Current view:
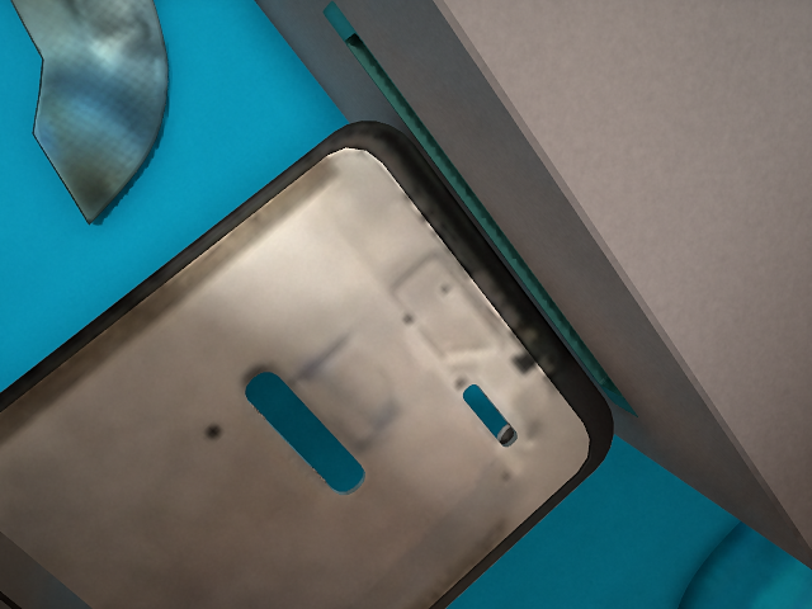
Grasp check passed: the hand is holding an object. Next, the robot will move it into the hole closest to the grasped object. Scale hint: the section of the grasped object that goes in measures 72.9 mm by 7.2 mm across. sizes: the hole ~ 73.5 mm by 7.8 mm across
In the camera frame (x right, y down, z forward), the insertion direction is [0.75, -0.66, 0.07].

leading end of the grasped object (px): (508,277)
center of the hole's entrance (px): (495,234)
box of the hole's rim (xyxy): [344, 32, 624, 398]
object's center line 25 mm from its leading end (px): (397,376)
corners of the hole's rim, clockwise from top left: (344,41), (355,32), (624,398), (599,384)
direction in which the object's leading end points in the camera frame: [0.75, -0.65, 0.14]
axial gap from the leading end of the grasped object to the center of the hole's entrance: 1.6 mm
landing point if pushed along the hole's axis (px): (515,271)
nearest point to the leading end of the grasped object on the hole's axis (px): (488,241)

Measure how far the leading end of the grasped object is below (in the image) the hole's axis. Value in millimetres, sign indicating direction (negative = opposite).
6.6

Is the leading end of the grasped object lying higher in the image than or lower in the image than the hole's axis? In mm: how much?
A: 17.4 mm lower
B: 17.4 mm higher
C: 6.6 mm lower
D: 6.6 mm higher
C

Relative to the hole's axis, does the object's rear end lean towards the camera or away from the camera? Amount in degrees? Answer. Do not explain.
4 deg towards

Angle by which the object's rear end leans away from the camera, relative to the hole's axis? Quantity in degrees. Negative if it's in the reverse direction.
-4

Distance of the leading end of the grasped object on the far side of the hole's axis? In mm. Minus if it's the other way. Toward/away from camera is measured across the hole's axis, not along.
6.9

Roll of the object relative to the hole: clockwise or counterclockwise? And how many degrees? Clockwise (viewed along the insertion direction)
5 deg counterclockwise
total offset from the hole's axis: 9.6 mm
